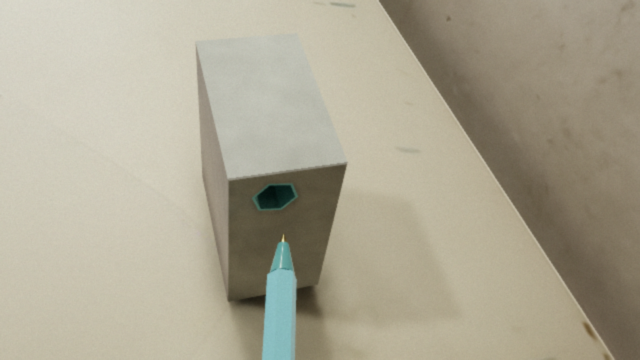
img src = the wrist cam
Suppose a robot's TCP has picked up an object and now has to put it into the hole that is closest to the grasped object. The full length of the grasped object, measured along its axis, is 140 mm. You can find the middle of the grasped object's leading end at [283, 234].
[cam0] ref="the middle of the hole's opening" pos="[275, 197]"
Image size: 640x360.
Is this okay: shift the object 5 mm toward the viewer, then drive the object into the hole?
Not yet. That move goes the wrong way. Tilt the object's tail end 14° to the right and 7° away from the viewer, pivoting on its leading end. Shift the object 5 mm away from the viewer. Then slide it straight in.
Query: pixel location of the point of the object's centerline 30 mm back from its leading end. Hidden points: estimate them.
[279, 332]
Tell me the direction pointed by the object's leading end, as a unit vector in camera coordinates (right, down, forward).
[-0.01, -0.74, 0.68]
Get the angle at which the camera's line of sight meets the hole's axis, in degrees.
55°
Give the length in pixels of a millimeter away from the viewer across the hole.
1.9
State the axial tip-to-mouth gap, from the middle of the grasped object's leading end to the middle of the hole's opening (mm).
17 mm
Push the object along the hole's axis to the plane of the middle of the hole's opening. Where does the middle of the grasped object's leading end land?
[270, 188]
